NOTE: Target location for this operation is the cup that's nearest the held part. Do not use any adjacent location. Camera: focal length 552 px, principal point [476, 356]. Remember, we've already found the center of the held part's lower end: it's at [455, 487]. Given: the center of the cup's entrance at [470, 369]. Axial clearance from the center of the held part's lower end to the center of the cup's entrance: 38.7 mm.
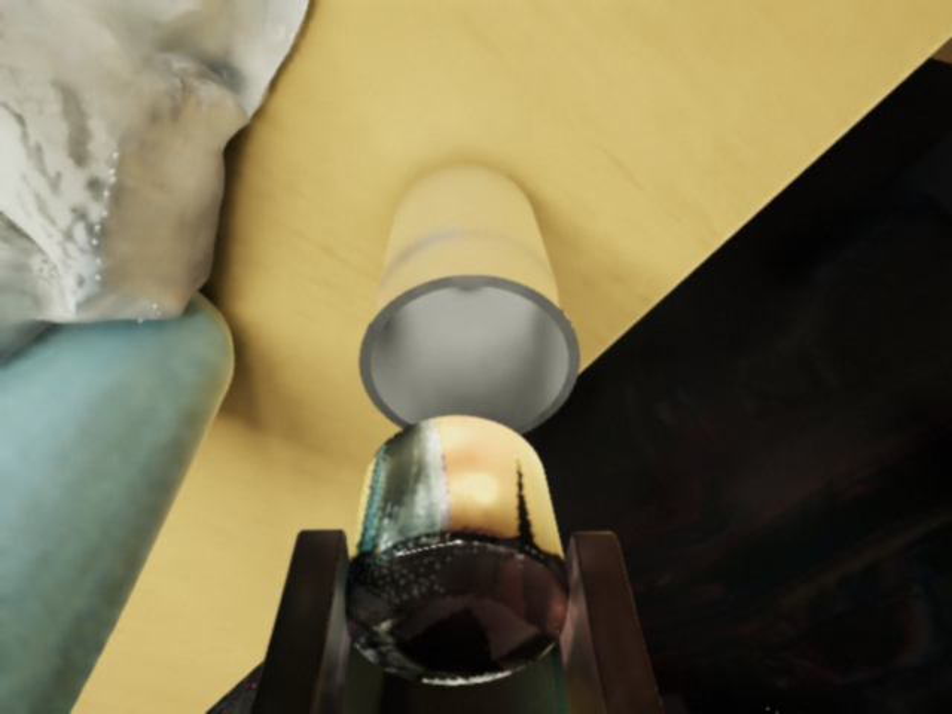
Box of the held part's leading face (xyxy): [364, 413, 544, 551]
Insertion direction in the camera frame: [-0.04, -0.62, 0.78]
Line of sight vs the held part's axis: 42°
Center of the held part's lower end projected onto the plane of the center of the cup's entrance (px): [454, 368]
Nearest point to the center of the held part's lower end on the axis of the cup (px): [475, 488]
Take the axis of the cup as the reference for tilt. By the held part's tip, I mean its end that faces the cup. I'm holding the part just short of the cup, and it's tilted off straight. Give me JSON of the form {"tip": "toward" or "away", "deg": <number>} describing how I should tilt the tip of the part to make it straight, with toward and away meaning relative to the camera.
{"tip": "toward", "deg": 10}
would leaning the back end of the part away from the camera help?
yes
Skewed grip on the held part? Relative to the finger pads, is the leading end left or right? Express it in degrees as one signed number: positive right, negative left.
0
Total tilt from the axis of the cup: 10°
